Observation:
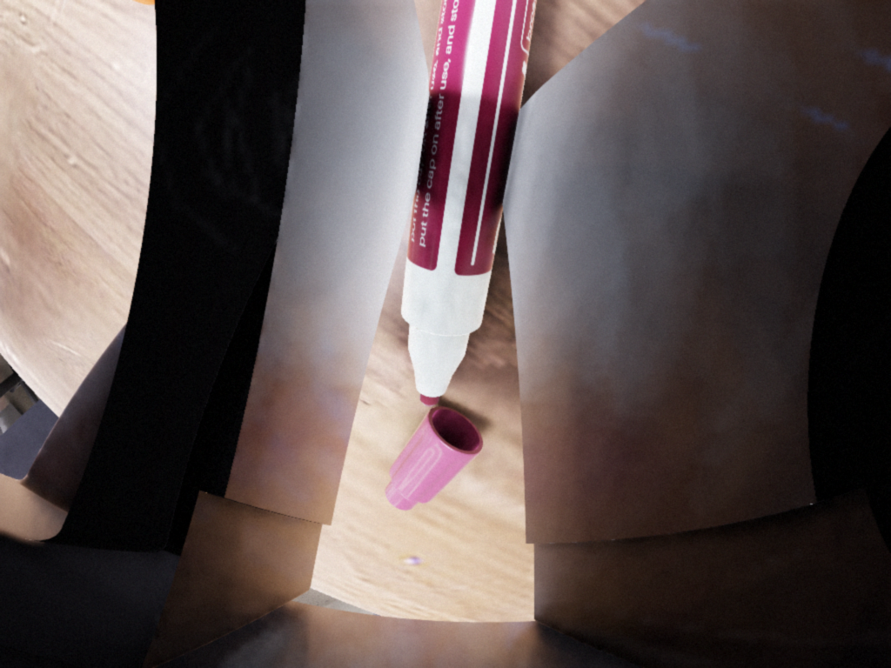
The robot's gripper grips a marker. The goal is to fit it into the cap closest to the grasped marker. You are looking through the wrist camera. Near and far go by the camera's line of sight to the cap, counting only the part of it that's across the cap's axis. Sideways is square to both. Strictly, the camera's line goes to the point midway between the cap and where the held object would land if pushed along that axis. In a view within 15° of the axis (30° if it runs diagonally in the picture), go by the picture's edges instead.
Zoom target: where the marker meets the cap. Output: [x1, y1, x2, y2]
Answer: [340, 290, 550, 500]
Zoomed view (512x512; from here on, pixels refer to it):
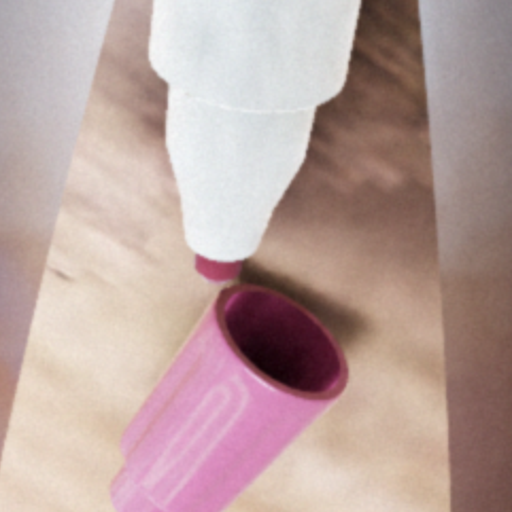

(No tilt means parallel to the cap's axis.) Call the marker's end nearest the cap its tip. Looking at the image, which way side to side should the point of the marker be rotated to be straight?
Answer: Left

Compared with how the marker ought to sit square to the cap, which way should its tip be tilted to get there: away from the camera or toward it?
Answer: Toward it

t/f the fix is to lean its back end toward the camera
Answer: false
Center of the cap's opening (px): [283, 340]
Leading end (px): [216, 277]
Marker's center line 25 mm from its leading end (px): [248, 55]
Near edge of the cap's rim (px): [262, 372]
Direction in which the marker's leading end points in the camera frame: [-0.13, 0.87, 0.48]
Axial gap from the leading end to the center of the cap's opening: 2.7 mm
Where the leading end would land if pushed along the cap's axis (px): [202, 295]
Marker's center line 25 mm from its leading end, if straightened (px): [356, 83]
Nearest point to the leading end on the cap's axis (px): [297, 322]
